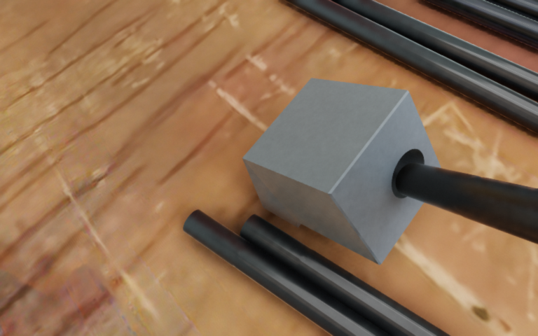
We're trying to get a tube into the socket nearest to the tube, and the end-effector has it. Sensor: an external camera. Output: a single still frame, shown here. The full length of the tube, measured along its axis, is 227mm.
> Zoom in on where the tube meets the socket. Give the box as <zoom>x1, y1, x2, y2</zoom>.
<zoom>350, 90, 530, 270</zoom>
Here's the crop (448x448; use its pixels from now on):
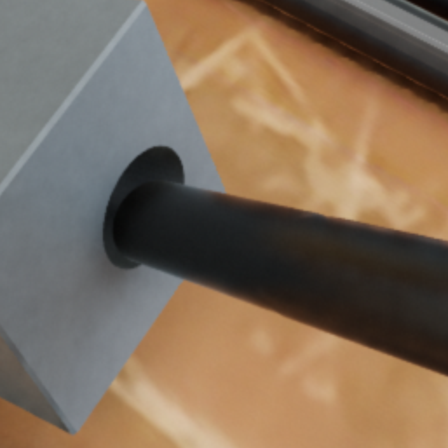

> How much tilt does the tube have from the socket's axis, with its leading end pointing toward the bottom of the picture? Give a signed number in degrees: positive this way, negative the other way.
1

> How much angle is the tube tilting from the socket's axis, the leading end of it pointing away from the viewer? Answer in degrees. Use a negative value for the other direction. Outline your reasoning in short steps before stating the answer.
If it were straight, the tube would be seen about 58° from end-on
It's seen about 34° from end-on
Its rear end leans 58 - 34 = 24° toward the viewer, so its leading end points away from the viewer
Final answer: 24

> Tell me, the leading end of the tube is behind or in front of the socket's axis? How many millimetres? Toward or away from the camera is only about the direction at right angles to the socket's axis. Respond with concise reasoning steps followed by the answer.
Leading end at [151, 221], socket at [144, 208]
Gap along the axis ≈ 2.2 mm
Pushed straight in, it lands at [136, 217]
Its miss has a component of 4.7 px toward the viewer
Scale that way ≈ 4.32 px/mm
Offset = 4.7 / 4.32 = 1.1 mm
Final answer: In front, 1.1 mm

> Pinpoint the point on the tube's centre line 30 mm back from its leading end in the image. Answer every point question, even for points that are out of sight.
[318, 269]

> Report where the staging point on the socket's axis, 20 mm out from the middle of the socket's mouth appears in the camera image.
[291, 252]

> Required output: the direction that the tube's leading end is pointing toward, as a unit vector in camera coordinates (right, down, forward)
[-0.24, -0.14, 0.96]

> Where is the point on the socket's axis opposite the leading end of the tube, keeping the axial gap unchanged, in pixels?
[159, 212]
